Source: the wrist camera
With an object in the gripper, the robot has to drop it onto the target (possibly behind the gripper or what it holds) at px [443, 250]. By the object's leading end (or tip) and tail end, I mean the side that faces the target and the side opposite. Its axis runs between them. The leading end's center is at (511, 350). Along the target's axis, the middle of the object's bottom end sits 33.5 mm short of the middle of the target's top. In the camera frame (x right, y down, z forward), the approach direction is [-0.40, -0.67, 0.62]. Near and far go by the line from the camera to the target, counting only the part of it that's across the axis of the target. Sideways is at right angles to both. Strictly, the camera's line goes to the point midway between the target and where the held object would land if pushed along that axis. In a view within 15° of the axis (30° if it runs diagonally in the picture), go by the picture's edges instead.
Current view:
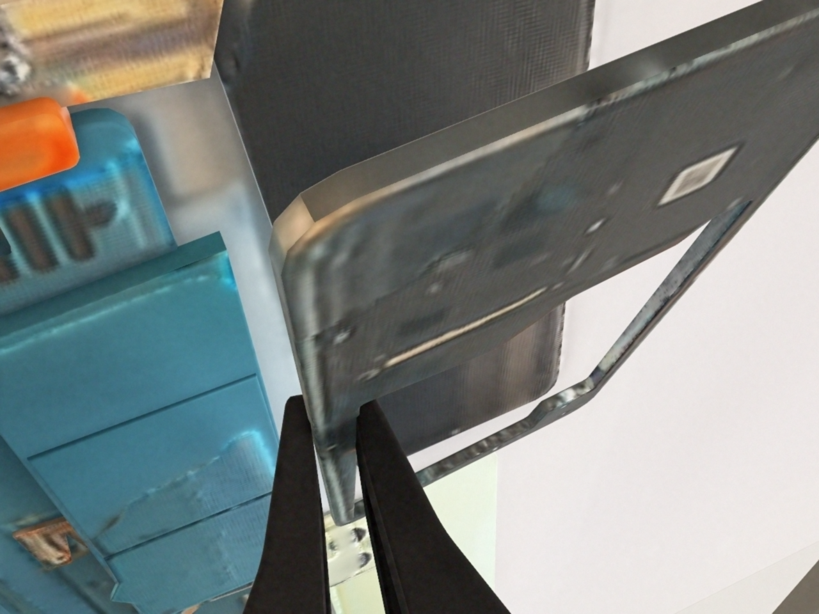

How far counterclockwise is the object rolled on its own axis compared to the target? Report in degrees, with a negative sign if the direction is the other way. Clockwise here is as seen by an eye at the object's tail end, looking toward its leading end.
-1

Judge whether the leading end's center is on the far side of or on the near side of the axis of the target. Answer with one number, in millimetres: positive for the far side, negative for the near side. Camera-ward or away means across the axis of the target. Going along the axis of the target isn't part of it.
-3

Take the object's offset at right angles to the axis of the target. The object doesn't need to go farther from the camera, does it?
Yes, it does.

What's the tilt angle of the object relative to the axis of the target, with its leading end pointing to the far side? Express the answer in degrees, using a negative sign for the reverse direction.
-18
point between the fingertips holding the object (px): (329, 405)
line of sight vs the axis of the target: 49°
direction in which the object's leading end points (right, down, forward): [-0.45, -0.82, 0.35]
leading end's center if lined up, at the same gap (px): (514, 357)
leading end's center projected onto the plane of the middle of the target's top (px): (438, 243)
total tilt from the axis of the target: 18°
